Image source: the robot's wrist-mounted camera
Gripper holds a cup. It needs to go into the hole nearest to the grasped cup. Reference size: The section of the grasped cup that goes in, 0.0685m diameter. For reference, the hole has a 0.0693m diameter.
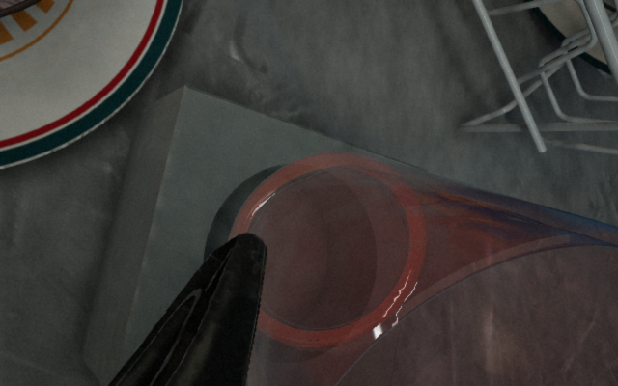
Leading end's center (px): (329, 252)
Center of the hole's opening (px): (297, 262)
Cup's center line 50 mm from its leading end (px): (401, 340)
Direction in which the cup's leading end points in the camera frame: [-0.27, -0.28, 0.92]
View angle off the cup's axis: 29°
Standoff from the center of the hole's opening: 33.6 mm
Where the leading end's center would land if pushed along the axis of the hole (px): (276, 246)
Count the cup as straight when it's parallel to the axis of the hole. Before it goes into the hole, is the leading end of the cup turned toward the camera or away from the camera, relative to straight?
away
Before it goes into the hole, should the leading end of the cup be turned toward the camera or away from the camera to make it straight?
toward
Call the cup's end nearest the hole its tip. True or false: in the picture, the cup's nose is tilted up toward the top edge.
True
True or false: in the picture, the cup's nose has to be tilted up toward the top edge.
False
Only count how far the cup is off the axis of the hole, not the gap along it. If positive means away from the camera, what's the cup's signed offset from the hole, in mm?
-9.2 mm
